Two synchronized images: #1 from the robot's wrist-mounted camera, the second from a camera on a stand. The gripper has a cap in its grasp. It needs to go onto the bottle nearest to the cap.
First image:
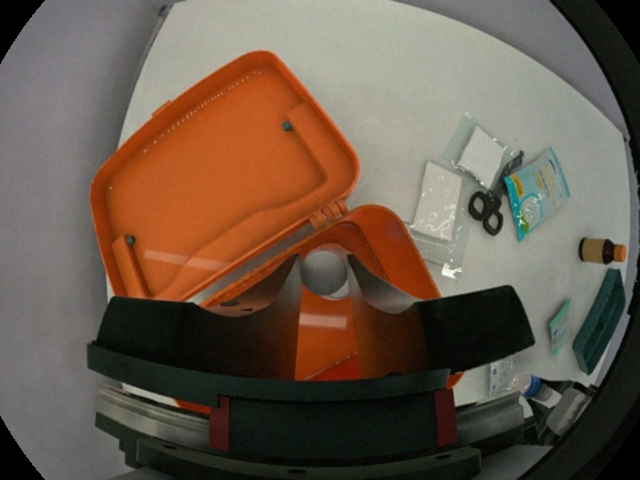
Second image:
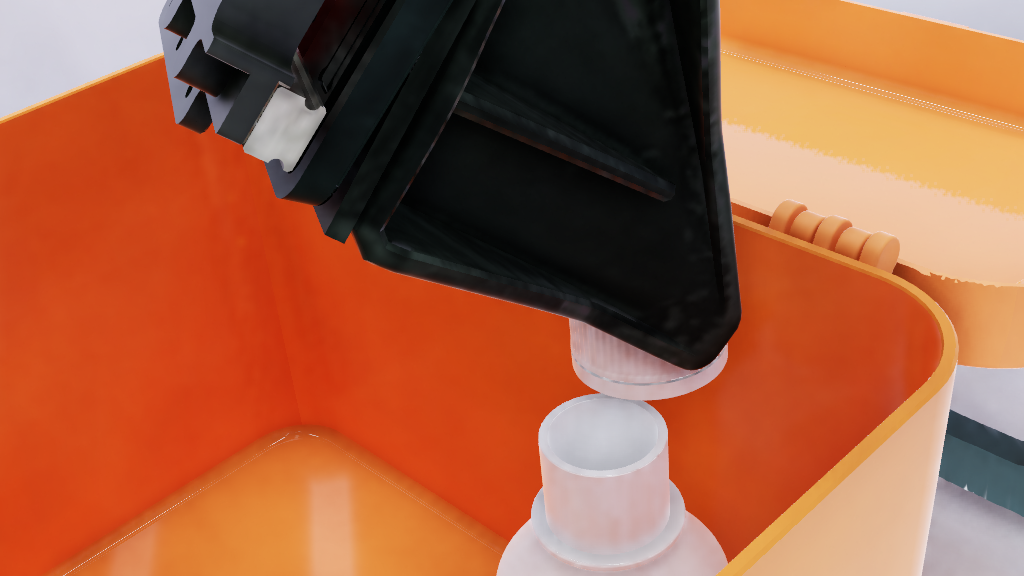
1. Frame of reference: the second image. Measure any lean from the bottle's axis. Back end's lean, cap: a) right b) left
b
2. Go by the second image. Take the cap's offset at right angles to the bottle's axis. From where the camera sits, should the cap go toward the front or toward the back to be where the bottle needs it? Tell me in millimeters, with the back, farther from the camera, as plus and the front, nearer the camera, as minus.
-12.9 mm
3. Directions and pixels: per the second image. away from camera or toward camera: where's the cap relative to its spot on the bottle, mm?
away from camera, 12.9 mm
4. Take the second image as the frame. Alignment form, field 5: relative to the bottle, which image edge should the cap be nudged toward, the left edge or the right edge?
Left edge
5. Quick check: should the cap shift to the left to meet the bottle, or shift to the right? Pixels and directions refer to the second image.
It should shift to the left.
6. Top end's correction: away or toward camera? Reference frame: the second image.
toward
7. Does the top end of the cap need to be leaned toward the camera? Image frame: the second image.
Yes
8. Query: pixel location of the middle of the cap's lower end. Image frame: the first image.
x=324, y=268
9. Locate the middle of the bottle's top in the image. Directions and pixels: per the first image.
x=338, y=283
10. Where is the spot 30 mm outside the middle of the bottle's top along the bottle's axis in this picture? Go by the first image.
x=342, y=295
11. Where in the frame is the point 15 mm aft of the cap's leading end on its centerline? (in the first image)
x=323, y=272
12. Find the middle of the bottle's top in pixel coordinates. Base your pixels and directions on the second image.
x=602, y=432
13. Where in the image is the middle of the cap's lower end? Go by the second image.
x=649, y=355
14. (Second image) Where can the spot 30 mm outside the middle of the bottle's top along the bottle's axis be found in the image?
x=593, y=292
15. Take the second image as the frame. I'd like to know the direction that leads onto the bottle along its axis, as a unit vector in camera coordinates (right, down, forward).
[0.09, 0.83, 0.55]
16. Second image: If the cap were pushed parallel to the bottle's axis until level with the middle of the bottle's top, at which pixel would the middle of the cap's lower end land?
x=650, y=385
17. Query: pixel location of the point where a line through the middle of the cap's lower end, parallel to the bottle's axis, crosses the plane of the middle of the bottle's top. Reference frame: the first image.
x=323, y=266
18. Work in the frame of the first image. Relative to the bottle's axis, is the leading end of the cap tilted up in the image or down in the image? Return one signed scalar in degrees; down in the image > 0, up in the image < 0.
-1
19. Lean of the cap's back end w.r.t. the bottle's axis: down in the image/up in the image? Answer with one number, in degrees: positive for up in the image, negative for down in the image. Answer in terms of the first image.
-1
